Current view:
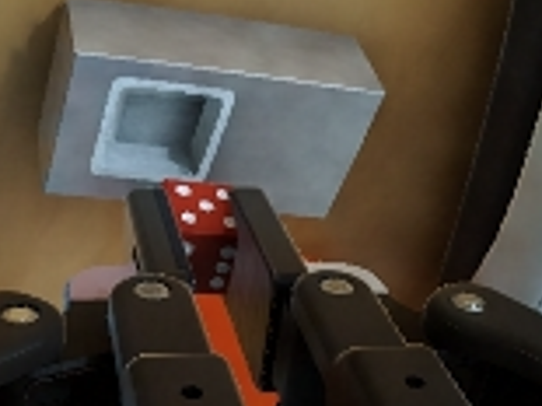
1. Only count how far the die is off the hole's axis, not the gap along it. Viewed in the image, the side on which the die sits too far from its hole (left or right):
Right
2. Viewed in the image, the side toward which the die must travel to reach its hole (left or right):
Left
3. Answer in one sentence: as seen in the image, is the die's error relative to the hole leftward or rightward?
Its error is rightward.
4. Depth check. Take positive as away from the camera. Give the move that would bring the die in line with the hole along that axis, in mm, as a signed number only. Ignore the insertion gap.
-5.5
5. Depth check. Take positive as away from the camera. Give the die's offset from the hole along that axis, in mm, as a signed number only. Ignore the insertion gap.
+5.5
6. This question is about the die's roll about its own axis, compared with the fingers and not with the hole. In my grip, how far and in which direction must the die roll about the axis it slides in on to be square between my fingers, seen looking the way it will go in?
7° counterclockwise
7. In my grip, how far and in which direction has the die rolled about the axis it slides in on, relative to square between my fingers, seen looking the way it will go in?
7° clockwise
